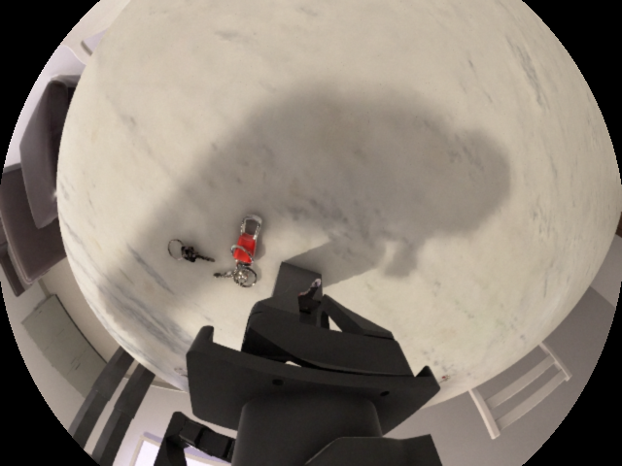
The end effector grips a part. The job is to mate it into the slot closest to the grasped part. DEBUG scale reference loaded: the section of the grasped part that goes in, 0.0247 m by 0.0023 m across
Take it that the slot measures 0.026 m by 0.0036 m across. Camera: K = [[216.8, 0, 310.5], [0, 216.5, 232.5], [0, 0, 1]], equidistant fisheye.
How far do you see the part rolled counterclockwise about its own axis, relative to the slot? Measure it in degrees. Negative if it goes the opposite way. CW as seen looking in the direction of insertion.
0
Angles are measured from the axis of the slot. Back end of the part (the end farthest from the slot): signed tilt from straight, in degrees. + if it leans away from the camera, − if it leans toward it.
-21°
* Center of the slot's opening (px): x=296, y=309
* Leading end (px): x=300, y=308
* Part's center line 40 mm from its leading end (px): x=316, y=284
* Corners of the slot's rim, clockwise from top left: x=282, y=303, x=311, y=312, x=311, y=314, x=281, y=306
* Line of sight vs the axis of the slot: 50 deg
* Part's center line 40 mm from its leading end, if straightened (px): x=318, y=271
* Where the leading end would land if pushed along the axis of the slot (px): x=299, y=310
